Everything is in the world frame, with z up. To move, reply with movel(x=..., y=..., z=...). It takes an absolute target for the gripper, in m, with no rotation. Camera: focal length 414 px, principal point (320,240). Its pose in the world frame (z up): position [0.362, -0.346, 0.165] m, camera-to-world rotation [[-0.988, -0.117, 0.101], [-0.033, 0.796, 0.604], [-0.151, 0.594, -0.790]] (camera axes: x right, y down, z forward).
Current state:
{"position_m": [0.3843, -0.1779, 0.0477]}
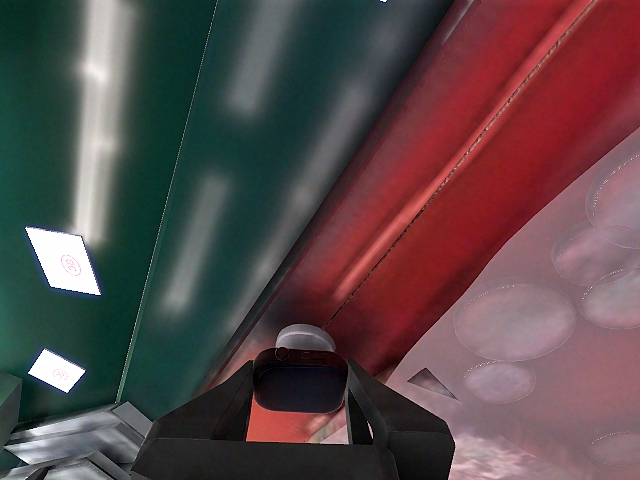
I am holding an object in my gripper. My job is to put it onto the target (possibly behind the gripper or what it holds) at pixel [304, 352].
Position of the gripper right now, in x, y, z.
[0.3843, -0.1779, 0.0477]
